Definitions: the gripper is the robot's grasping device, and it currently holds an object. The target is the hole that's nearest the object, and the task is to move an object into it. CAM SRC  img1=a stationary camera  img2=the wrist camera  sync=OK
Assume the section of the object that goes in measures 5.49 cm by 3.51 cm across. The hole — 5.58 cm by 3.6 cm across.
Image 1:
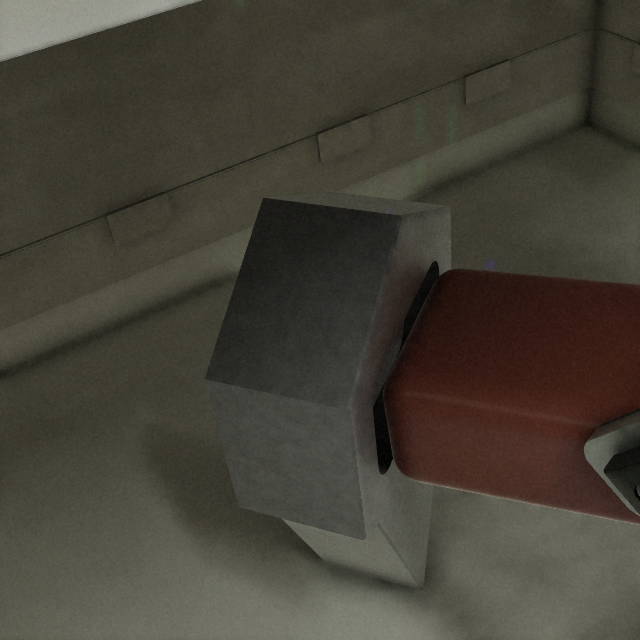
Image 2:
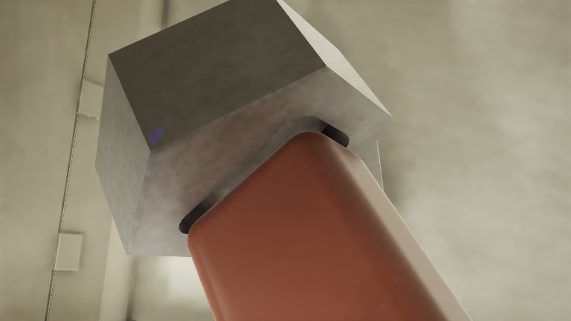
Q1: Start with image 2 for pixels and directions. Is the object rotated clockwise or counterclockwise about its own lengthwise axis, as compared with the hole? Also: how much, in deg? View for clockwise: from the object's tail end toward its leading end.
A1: clockwise, 1 degree

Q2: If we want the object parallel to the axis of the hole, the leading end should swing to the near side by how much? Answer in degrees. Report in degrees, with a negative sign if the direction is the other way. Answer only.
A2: 4

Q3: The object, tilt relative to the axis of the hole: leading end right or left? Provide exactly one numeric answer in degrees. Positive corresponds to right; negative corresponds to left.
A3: 2

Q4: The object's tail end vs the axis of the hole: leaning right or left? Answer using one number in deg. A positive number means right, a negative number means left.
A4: -2
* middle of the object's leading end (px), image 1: (413, 367)
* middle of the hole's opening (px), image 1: (410, 364)
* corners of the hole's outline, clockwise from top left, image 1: (438, 248), (441, 346), (380, 487), (370, 388)
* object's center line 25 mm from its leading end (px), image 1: (507, 380)
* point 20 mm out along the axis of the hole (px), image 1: (485, 378)
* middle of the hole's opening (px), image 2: (266, 184)
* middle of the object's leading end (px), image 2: (267, 187)
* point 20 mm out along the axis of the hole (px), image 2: (296, 237)
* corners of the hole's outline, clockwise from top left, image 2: (167, 232), (301, 108), (357, 140), (240, 239)
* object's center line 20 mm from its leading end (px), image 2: (295, 239)
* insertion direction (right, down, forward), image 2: [-0.46, -0.75, 0.48]
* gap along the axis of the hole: 0.8 mm
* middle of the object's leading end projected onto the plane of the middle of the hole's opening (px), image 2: (266, 185)
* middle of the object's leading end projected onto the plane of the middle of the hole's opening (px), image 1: (410, 366)
